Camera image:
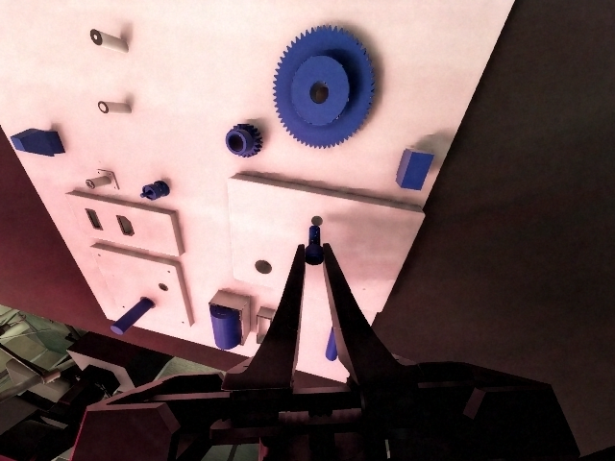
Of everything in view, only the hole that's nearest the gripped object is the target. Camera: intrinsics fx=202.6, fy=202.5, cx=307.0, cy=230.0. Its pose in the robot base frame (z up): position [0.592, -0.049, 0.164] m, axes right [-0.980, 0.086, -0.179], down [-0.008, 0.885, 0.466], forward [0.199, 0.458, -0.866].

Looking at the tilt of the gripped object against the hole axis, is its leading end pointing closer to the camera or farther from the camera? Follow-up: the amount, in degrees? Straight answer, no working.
14° closer
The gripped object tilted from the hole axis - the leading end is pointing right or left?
Left
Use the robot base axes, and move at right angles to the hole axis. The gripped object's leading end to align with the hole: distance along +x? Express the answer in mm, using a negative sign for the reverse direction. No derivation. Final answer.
-0.2
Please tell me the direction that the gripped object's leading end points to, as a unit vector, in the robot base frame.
[0.12, -0.29, -0.95]
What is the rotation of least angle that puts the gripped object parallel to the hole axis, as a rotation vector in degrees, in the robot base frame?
[17, 7, 0]
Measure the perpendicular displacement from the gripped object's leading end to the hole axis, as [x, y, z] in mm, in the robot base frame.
[-0.2, -0.6, 0.0]
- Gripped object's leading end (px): (314, 228)
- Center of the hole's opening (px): (317, 221)
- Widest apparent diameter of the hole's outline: 11 px
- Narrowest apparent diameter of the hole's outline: 10 px
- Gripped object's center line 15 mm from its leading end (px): (314, 243)
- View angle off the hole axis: 27°
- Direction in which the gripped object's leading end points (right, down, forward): [0.03, -0.70, 0.71]
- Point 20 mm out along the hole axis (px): (313, 233)
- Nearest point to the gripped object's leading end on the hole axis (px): (314, 228)
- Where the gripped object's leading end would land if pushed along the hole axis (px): (316, 221)
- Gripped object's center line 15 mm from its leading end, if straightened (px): (311, 238)
